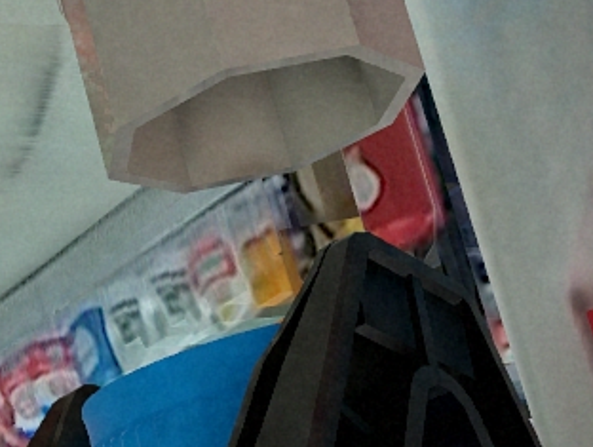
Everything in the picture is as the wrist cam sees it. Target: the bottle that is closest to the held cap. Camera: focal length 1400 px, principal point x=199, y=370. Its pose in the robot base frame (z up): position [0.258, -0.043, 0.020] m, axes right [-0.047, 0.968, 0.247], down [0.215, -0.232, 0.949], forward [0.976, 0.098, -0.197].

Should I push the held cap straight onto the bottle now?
No. Shift the held cap 5 mm right and 12 mm closer to the camera. Then guide it straight on.

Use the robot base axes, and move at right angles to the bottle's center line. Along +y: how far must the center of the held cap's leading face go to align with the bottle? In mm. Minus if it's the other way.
3

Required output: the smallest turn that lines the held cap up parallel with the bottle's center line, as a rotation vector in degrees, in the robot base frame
[0, 0, 0]

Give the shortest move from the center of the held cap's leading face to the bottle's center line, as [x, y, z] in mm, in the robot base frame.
[-12.5, 2.8, 0.0]

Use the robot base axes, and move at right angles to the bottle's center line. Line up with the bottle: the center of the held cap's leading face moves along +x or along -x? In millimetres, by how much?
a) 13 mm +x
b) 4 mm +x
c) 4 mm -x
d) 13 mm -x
d

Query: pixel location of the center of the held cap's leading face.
x=265, y=368

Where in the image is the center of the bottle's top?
x=262, y=126

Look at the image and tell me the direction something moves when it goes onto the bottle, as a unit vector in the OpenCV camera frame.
[-0.25, -0.95, 0.20]

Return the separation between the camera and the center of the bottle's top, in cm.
10.9 cm

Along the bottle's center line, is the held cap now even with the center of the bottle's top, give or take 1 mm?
No

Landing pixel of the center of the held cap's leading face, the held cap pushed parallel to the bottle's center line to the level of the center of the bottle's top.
x=217, y=190

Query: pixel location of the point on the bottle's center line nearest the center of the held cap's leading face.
x=317, y=323
